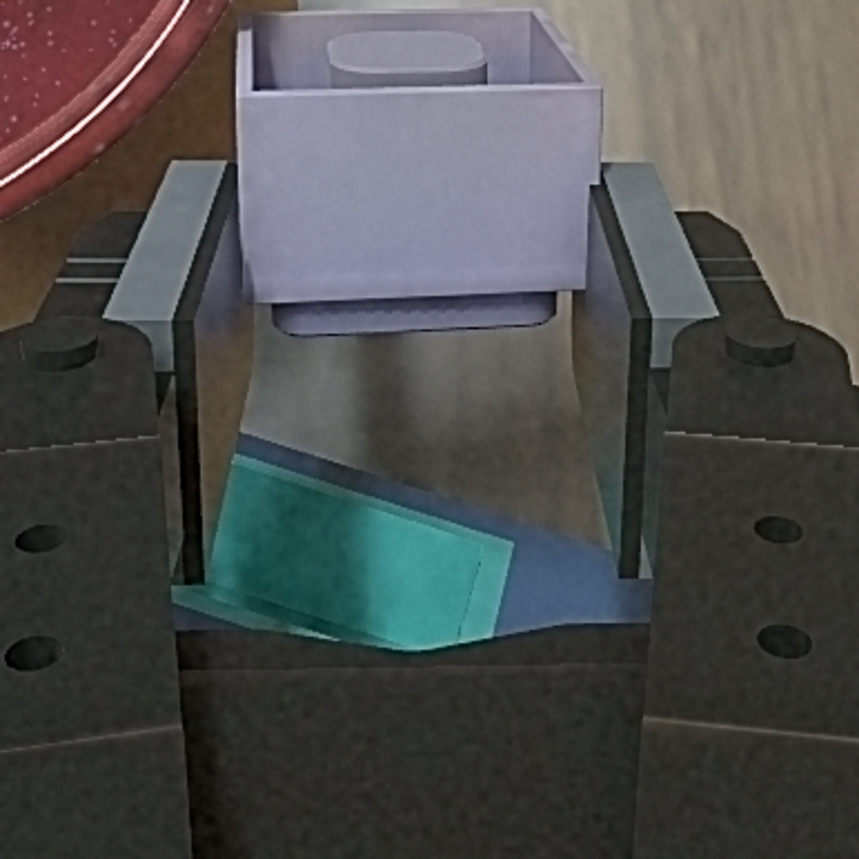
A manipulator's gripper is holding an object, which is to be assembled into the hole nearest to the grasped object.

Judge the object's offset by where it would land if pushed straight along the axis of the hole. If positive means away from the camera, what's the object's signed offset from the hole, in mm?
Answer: -2.1 mm
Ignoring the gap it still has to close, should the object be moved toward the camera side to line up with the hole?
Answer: No
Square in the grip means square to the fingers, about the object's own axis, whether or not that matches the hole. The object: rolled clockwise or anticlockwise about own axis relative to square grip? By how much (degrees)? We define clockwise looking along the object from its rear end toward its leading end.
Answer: 6° anticlockwise
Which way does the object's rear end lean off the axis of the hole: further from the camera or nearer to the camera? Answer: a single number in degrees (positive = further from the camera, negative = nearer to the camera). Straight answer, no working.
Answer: -9
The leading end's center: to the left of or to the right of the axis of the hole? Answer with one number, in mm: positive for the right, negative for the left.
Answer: 0.8
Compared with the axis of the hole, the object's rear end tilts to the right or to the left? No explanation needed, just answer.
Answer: left
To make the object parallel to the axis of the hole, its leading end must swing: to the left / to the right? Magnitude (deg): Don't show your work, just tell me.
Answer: 15° left
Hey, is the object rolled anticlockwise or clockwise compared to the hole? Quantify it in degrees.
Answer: 16° anticlockwise
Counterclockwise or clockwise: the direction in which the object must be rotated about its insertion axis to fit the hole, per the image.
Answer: clockwise
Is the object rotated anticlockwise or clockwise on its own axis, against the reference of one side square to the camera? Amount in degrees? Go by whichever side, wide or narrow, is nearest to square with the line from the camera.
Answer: 5° anticlockwise
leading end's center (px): [406, 278]
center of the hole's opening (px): [317, 554]
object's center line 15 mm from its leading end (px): [406, 134]
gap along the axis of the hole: 31.1 mm
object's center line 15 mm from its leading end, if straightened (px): [448, 135]
